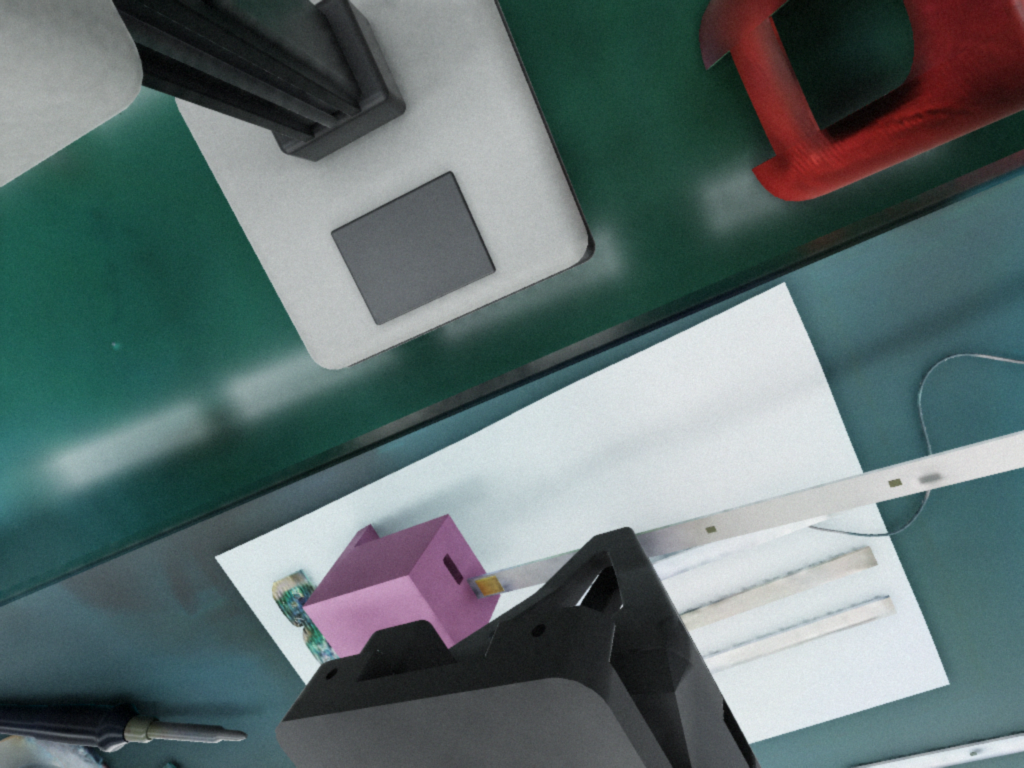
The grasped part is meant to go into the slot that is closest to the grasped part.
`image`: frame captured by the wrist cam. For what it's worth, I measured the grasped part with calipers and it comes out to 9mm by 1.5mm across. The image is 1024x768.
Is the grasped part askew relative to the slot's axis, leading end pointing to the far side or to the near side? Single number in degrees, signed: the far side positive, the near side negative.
0
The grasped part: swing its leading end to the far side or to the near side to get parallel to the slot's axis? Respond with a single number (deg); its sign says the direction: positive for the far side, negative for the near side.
0
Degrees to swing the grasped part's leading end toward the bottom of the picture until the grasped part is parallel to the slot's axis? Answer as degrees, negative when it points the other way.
+1
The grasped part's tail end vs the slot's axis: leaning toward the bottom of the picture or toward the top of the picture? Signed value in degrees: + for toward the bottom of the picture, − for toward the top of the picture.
+1
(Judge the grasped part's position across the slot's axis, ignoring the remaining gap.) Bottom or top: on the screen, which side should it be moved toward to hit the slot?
top
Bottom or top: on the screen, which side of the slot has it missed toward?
bottom
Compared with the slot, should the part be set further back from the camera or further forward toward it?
Further forward
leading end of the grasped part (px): (473, 588)
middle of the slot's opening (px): (453, 569)
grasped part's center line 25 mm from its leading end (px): (527, 574)
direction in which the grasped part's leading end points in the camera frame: [-0.82, 0.37, 0.44]
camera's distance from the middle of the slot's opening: 21.5 cm
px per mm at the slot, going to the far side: 1.7
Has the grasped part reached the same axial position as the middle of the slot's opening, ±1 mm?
yes
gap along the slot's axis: 0.0005 m
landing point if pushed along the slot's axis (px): (472, 589)
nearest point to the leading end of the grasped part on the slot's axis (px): (454, 569)
